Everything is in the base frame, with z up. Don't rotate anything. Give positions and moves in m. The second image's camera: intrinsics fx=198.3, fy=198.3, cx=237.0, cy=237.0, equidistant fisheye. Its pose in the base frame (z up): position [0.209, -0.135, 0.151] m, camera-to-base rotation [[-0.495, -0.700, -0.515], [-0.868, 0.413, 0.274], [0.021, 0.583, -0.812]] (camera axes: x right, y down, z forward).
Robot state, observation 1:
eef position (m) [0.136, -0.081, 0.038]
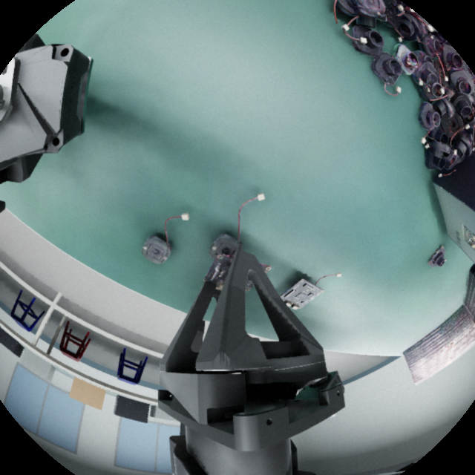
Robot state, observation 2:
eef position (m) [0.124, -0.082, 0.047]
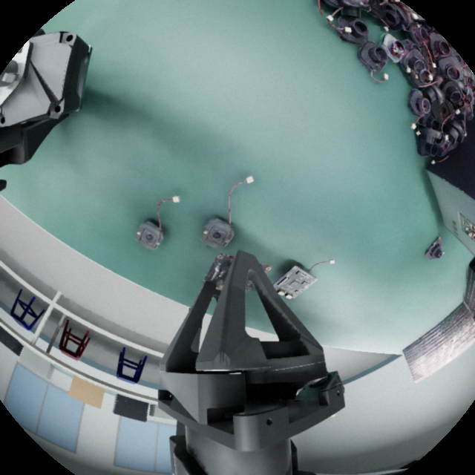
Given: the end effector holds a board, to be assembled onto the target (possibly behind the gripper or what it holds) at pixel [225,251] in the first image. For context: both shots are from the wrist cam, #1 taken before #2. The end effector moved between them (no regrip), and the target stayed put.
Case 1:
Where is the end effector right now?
[0.124, -0.082, 0.047]
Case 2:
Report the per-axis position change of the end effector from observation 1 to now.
[-0.012, -0.001, 0.009]
